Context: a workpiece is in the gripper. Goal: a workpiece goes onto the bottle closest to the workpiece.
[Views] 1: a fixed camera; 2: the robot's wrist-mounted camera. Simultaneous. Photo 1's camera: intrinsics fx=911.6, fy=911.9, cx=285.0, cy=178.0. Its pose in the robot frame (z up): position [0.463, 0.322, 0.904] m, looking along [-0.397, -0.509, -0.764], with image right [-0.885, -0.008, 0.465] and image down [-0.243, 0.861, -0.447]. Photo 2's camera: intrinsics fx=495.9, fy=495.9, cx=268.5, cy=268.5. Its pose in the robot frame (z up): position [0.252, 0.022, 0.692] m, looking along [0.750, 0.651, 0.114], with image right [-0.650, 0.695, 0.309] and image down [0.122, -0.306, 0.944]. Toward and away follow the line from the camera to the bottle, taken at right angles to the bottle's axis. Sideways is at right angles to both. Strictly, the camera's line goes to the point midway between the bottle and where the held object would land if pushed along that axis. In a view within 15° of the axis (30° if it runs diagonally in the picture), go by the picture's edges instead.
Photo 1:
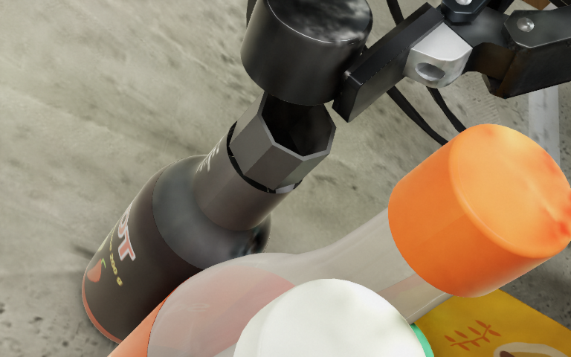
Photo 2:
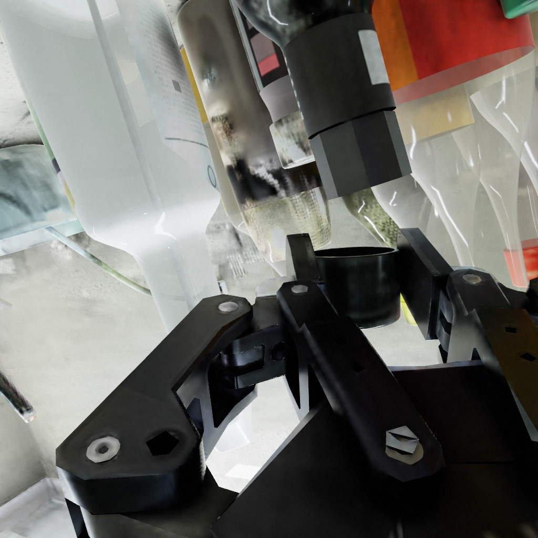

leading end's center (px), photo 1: (293, 64)
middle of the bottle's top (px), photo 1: (297, 120)
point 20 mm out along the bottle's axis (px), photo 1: (329, 87)
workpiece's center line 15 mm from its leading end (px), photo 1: (309, 26)
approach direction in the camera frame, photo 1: [-0.46, 0.45, 0.76]
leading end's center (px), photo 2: (350, 251)
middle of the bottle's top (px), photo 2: (369, 186)
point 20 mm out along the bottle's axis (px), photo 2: (386, 244)
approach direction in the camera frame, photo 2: [-0.31, -0.94, -0.11]
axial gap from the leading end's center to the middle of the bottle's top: 19 mm
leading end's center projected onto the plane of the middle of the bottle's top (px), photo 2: (334, 198)
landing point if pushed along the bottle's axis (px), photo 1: (264, 97)

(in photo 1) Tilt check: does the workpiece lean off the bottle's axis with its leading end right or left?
right

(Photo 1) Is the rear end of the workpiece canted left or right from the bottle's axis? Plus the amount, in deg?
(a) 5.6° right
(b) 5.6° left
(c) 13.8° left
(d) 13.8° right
c

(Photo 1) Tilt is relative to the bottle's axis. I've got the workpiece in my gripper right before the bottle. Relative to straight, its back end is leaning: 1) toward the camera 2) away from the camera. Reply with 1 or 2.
2

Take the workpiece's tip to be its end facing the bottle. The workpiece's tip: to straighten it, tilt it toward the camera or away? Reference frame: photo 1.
Away, by 2.5°.

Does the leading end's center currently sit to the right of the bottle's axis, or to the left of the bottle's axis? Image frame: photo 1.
left

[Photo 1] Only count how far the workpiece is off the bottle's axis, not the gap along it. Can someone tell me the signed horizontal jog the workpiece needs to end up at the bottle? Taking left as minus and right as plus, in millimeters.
+12 mm
